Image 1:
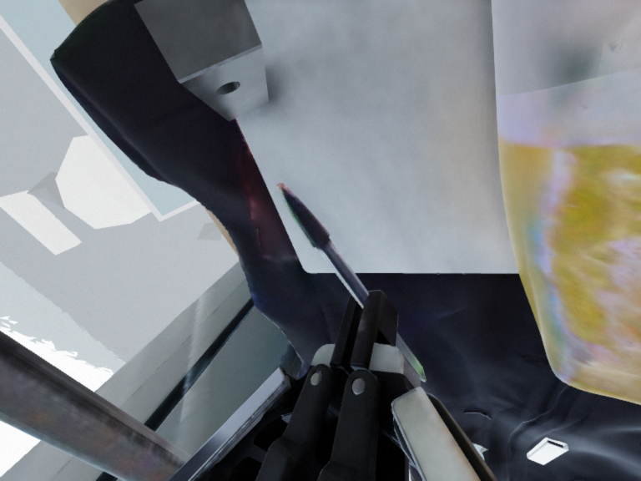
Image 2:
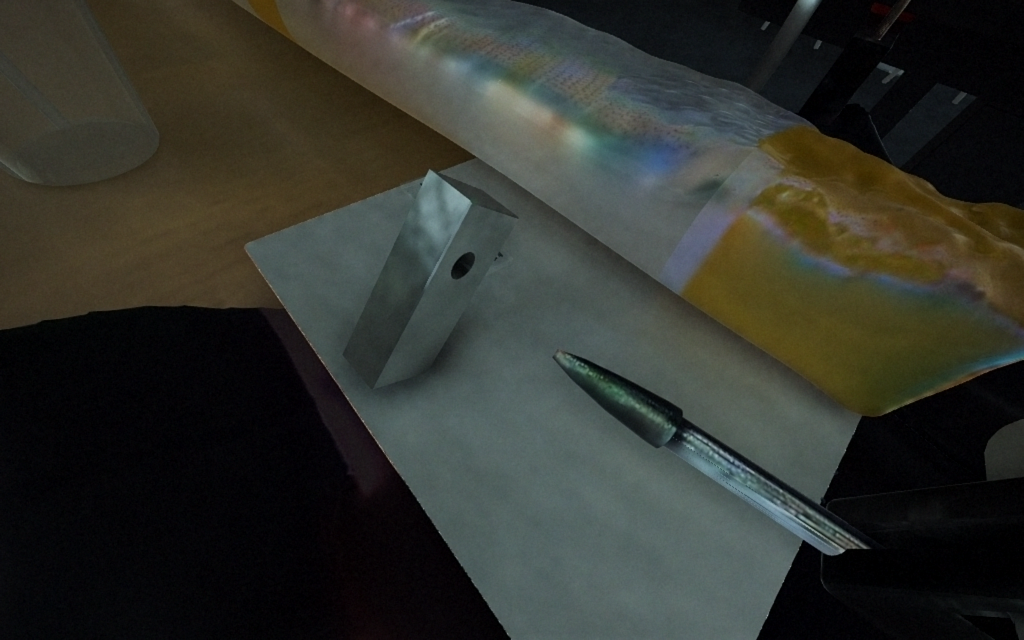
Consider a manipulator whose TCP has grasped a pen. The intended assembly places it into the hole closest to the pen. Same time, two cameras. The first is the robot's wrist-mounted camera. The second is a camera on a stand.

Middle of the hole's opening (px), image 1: [228, 88]
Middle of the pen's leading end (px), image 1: [278, 183]
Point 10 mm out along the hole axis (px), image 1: [245, 122]
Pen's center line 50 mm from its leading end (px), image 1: [346, 273]
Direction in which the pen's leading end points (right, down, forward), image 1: [-0.57, -0.75, -0.34]
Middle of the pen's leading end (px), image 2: [554, 353]
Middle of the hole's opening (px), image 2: [463, 266]
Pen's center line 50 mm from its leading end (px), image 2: [759, 485]
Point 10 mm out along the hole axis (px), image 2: [489, 289]
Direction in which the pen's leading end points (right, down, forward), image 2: [-0.83, -0.53, 0.17]
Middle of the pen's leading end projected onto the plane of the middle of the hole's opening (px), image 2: [462, 271]
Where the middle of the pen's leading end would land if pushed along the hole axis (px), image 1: [232, 88]
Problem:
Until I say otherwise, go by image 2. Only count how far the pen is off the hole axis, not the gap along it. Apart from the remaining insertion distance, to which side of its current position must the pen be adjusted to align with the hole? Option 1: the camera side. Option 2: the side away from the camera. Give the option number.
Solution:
1
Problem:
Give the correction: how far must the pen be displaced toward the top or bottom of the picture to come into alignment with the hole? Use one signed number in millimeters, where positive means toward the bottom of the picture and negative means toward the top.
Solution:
-1 mm
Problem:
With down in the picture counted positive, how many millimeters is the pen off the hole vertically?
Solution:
1 mm
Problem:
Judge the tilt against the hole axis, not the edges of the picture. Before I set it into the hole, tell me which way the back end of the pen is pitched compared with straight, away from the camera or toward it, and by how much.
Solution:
Away from the camera by 9.3°
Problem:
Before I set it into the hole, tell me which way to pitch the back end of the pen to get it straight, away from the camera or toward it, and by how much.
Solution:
Toward the camera by 9.3°
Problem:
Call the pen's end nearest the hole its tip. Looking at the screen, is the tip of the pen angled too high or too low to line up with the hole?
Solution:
Too low
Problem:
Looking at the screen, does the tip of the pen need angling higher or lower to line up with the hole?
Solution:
Higher
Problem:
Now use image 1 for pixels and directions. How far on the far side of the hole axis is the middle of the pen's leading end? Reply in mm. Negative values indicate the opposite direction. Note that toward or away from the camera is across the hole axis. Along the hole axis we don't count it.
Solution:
2
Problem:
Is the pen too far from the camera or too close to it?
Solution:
Too far from the camera, by 2 mm.
